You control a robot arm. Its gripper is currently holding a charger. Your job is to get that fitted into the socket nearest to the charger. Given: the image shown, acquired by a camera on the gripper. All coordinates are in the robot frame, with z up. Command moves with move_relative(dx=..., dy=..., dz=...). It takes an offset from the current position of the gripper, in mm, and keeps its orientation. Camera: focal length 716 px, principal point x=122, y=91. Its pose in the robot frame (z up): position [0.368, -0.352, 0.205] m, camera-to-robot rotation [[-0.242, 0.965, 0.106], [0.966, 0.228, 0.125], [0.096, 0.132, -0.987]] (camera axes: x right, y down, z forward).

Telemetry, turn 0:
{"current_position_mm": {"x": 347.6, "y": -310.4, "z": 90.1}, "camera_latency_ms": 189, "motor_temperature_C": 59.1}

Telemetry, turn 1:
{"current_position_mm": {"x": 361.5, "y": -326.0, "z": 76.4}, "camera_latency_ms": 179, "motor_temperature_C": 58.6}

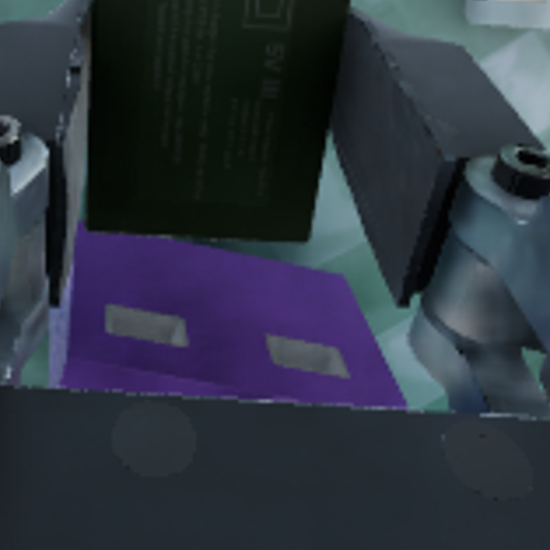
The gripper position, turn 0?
{"x": 347.6, "y": -310.4, "z": 90.1}
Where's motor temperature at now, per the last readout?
58.6 C
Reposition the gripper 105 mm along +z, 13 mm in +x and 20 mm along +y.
move_relative(dx=13.0, dy=20.0, dz=105.0)
